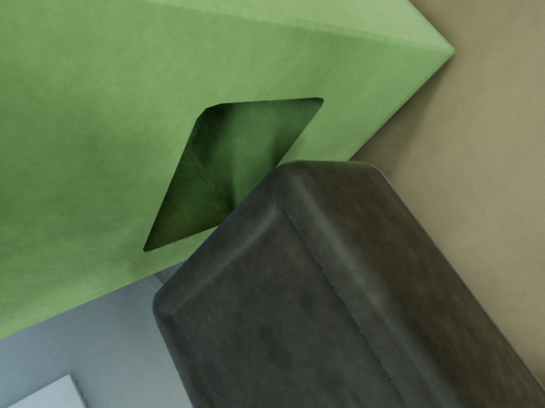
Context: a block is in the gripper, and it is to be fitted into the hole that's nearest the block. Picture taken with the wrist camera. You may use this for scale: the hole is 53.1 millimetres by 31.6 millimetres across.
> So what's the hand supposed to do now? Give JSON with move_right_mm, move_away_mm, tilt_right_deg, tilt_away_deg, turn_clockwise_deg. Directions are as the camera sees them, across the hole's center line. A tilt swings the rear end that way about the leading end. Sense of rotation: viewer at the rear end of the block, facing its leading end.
{"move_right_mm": 0.2, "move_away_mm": 5.7, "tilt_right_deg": 2, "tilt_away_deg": 3, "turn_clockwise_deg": -12}
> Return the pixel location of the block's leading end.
x=253, y=227
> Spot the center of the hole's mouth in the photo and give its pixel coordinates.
x=225, y=183
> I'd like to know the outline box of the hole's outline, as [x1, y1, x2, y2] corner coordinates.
[140, 96, 329, 254]
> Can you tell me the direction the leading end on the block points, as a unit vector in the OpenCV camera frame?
[-0.51, -0.81, 0.28]
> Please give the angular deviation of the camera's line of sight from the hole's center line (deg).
68 degrees
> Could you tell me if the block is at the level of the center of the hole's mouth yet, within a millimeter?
no
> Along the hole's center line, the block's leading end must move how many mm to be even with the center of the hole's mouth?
14.2 mm
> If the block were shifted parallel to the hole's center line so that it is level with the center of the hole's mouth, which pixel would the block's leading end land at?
x=219, y=175
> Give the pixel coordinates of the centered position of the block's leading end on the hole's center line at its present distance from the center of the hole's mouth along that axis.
x=256, y=232
